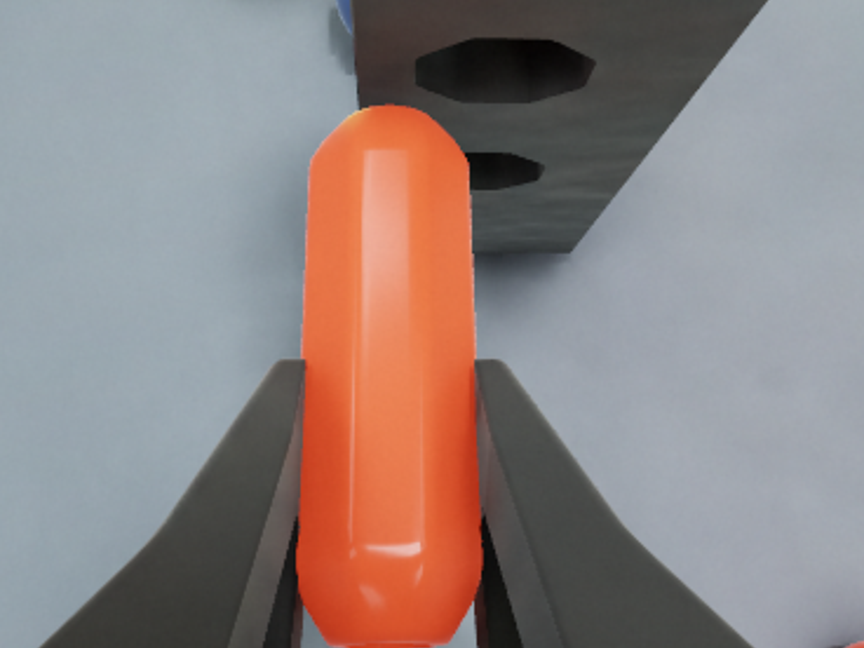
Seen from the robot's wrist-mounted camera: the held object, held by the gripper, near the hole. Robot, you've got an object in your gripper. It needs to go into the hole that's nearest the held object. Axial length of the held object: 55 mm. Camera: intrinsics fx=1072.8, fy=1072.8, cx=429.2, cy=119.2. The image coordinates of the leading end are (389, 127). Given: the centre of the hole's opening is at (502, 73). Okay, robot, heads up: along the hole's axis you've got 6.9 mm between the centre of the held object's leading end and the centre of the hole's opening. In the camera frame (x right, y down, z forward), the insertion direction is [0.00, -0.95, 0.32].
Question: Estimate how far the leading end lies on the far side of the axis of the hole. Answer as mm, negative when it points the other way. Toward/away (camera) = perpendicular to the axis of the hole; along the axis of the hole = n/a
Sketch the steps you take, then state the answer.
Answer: Leading end at (389, 127), hole at (502, 73)
Gap along the axis ≈ 6.9 mm
Pushed straight in, it lands at (390, 72)
Its miss has a component of 0.8 px nearer to the camera
Scale that way ≈ 3.06 px/mm
Offset = 0.8 / 3.06 = 0.3 mm
Answer: -0.3
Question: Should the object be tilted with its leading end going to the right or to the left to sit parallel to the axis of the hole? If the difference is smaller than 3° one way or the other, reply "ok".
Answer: ok
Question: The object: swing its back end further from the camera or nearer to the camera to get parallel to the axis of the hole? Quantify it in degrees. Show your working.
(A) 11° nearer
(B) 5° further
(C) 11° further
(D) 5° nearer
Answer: If it were straight, the object would be seen about 72° from end-on
It's seen about 61° from end-on
Its back end leans 72 - 61 = 11° nearer to the camera, so its leading end points further from the camera
Answer: C
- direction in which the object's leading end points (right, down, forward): [-0.02, -0.87, 0.50]
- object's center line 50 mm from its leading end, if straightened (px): (382, 593)
